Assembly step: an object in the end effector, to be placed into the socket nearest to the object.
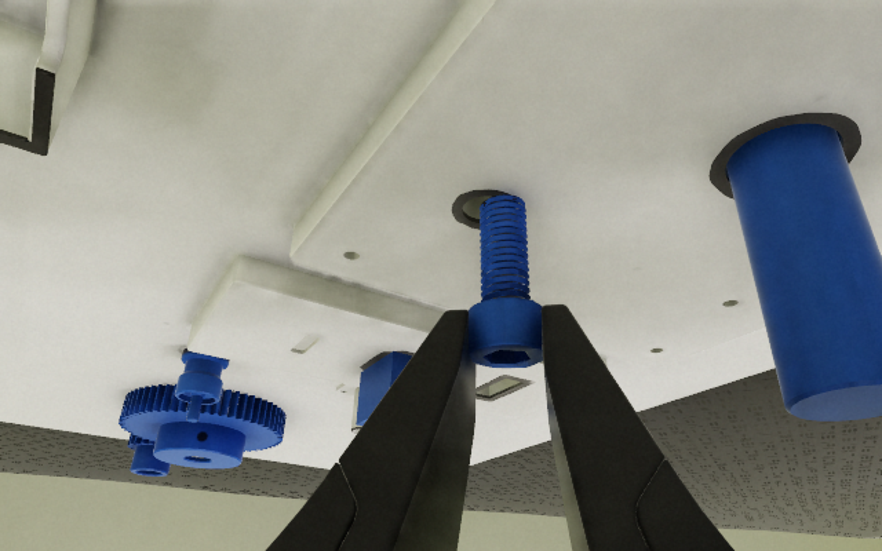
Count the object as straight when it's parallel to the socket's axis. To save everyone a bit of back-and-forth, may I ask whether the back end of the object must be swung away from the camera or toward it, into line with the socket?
Toward

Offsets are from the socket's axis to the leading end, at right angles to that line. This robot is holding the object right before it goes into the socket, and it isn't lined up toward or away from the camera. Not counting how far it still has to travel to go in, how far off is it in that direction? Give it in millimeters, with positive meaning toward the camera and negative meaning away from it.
+2.0 mm

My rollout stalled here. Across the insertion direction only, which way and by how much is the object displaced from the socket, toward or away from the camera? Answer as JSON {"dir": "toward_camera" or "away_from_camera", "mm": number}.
{"dir": "toward_camera", "mm": 2.0}

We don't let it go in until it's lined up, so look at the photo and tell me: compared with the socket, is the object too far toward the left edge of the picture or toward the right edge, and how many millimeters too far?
Toward the right edge, 3.0 mm
